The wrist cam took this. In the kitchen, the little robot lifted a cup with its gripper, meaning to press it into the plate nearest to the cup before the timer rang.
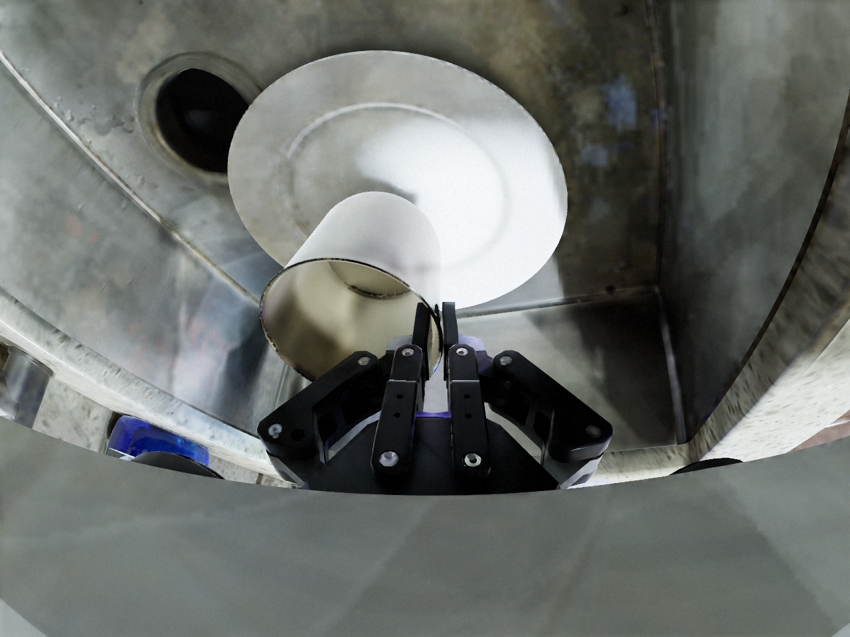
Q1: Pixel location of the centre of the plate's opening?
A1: [386, 219]

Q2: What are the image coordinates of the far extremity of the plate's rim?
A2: [366, 303]

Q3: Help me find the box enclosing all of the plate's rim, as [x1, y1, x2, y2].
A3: [234, 65, 554, 309]

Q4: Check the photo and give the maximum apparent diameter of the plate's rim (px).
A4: 323 px

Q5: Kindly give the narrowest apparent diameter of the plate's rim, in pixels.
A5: 236 px

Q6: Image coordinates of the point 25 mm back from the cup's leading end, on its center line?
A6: [374, 269]

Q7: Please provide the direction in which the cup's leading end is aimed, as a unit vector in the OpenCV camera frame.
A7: [0.05, -0.68, 0.73]

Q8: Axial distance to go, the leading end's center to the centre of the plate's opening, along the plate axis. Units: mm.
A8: 12.6 mm

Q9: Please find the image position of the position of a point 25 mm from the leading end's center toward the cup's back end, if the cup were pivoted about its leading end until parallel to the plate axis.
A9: [372, 277]

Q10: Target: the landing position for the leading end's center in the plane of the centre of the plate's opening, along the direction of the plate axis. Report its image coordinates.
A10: [383, 233]

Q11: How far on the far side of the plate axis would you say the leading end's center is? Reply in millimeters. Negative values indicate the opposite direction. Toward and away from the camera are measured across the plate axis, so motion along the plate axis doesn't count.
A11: 13.5

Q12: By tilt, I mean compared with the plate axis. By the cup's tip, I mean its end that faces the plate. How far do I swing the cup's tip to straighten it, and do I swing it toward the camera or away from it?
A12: 16°, toward the camera
